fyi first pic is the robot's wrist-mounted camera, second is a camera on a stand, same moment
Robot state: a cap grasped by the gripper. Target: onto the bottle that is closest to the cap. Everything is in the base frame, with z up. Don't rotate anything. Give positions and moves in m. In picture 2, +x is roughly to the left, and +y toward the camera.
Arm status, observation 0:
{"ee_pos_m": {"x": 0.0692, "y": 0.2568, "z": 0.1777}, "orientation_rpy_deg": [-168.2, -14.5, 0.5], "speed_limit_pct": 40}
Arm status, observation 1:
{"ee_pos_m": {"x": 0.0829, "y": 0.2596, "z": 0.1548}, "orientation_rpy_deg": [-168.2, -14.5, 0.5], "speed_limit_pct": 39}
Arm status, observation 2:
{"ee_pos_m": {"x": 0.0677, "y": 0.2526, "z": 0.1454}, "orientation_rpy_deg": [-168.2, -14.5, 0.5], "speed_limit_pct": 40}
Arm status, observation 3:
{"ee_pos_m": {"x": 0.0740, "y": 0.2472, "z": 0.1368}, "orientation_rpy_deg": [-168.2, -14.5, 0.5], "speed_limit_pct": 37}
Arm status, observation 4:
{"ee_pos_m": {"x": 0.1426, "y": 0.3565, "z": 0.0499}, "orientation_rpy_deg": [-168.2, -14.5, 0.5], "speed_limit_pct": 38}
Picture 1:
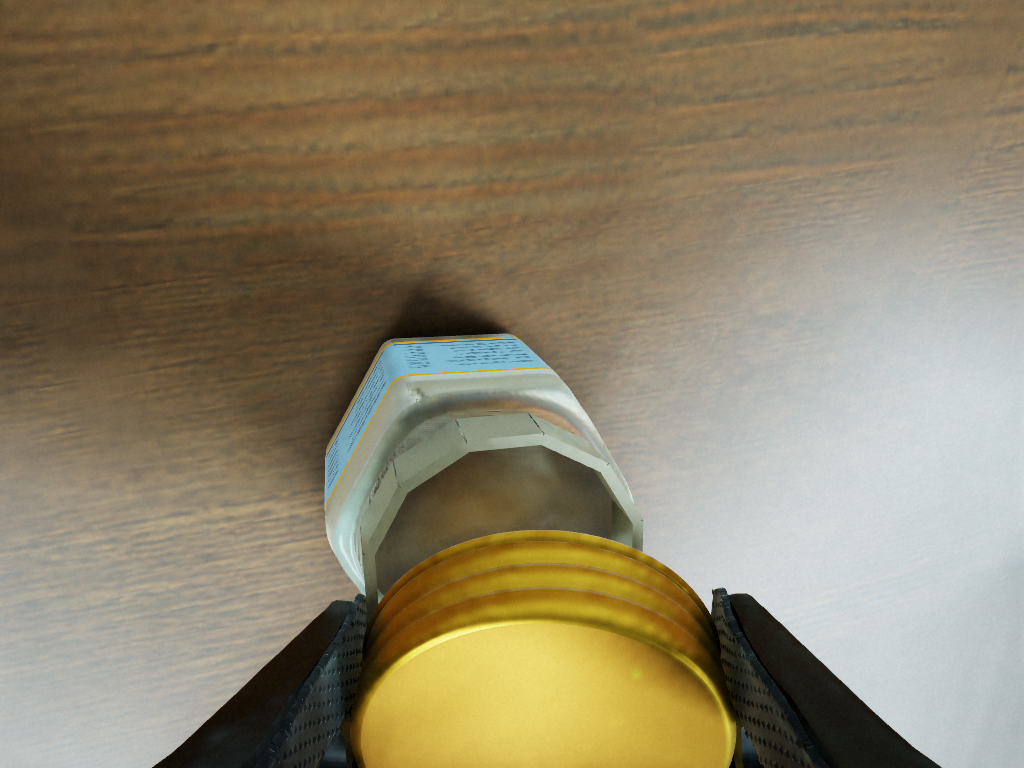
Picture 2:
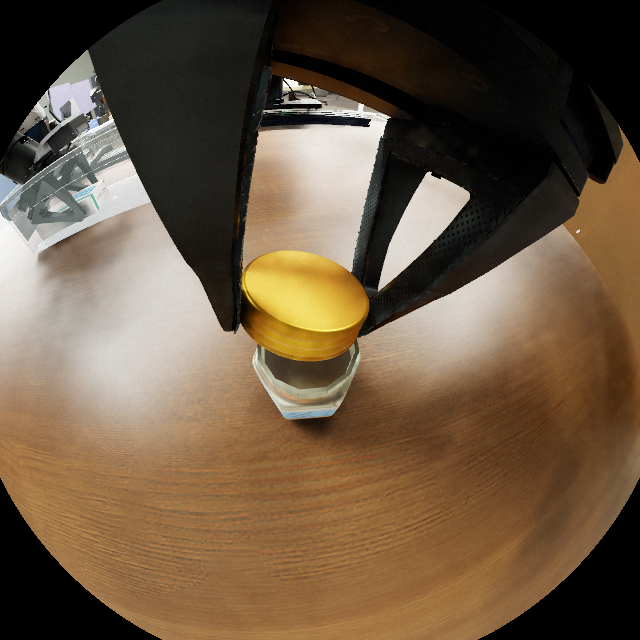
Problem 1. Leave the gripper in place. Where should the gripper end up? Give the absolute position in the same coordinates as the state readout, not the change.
{"x": 0.1426, "y": 0.3565, "z": 0.0499}

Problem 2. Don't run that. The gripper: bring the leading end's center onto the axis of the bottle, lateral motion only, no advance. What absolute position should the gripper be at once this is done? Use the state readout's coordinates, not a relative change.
{"x": 0.1408, "y": 0.3651, "z": 0.0499}

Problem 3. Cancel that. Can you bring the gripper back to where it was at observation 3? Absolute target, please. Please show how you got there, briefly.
Now at {"x": 0.1426, "y": 0.3565, "z": 0.0499}
Move by {"x": -0.0686, "y": -0.1093, "z": 0.0869}
x: 0.1426 - 0.0686 = 0.0740
y: 0.3565 - 0.1093 = 0.2472
z: 0.0499 + 0.0869 = 0.1368
Answer: {"x": 0.0740, "y": 0.2472, "z": 0.1368}
